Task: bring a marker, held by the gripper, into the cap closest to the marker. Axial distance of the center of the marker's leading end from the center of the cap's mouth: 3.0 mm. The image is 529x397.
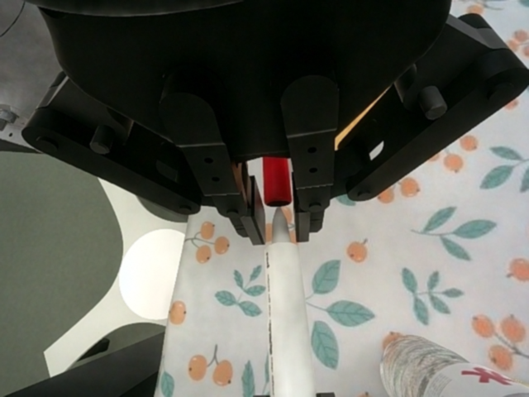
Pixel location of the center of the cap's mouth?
[278, 203]
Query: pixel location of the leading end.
[278, 208]
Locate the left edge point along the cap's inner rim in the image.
[266, 204]
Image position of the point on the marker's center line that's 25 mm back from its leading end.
[281, 248]
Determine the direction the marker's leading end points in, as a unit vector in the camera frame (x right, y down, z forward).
[-0.03, -0.79, 0.61]
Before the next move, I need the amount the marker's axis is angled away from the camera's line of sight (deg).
55
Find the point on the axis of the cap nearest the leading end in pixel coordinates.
[278, 208]
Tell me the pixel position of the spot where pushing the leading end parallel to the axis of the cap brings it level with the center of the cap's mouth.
[278, 203]
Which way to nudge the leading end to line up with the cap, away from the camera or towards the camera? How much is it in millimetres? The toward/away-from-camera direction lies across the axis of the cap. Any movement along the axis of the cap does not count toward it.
Unclear from this view: probably between 4.0 mm towards and 6.0 mm away. I'd look again from closer, or from another side.
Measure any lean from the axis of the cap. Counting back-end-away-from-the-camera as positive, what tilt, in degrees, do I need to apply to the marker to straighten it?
21 degrees
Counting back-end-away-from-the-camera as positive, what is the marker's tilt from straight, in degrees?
-21 degrees
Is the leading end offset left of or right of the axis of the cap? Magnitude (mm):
0.1 mm right
